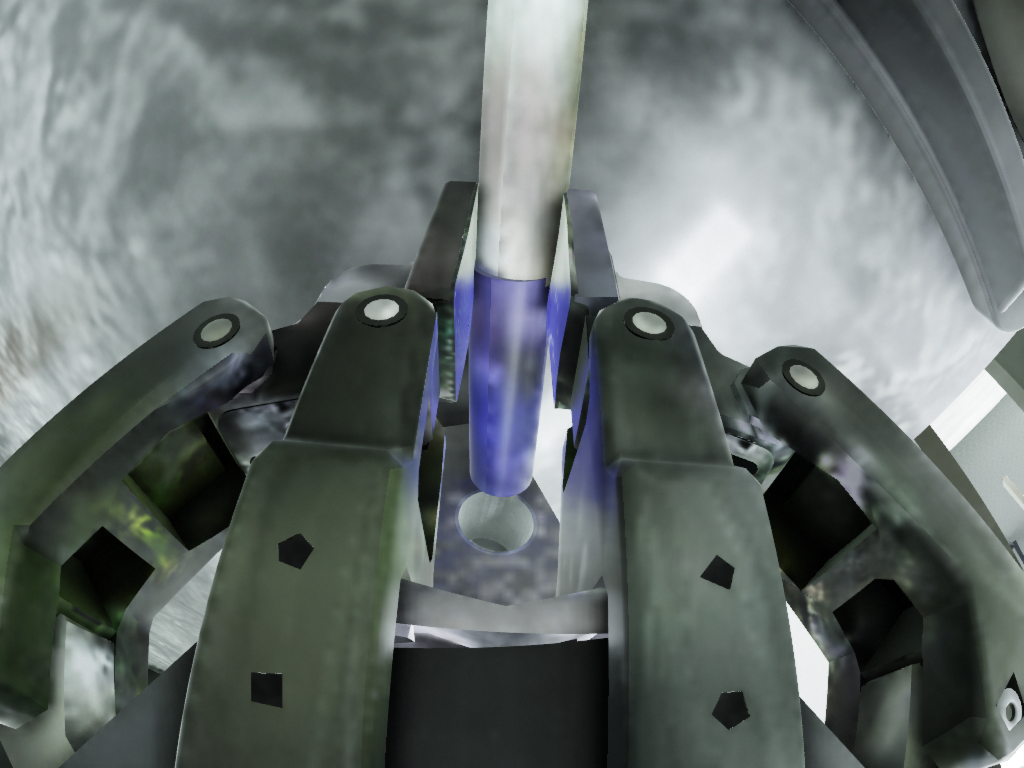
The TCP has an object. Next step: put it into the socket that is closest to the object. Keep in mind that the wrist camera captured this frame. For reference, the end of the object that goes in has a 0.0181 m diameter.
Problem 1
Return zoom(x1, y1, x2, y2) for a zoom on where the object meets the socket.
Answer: zoom(250, 300, 670, 720)
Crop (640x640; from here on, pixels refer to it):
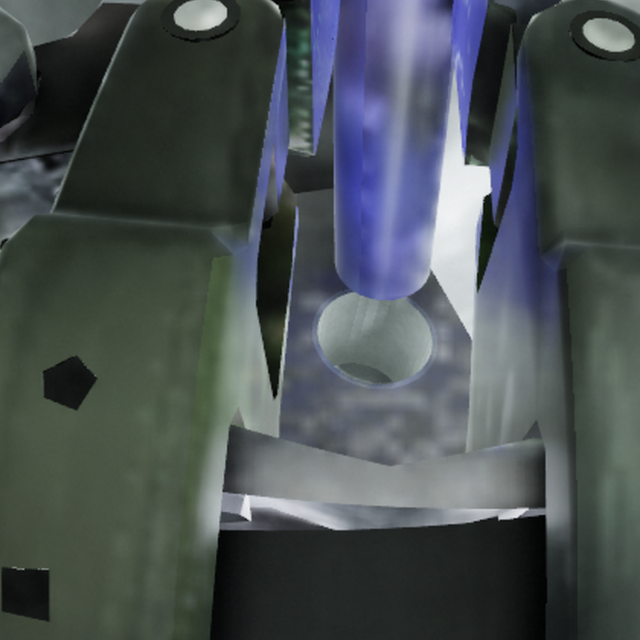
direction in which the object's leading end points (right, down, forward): [-0.03, 0.78, 0.62]
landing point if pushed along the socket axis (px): (376, 288)
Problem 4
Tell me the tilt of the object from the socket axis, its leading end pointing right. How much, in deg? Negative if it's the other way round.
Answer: 8.9
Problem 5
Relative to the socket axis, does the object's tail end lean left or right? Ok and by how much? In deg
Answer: 8.9 degrees left
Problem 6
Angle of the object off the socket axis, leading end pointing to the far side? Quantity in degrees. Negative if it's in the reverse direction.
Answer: 3.3
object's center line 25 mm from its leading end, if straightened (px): (410, 162)
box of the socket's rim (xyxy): [317, 290, 432, 383]
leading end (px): (383, 264)
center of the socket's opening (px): (375, 335)
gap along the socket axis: 7.3 mm
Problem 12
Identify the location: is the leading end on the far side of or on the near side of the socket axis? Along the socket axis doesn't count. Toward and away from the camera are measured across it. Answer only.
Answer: far side
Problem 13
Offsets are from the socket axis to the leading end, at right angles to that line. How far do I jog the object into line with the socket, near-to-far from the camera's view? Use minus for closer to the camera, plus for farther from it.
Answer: -10.8 mm
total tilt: 9.5 degrees
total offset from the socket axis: 11.1 mm
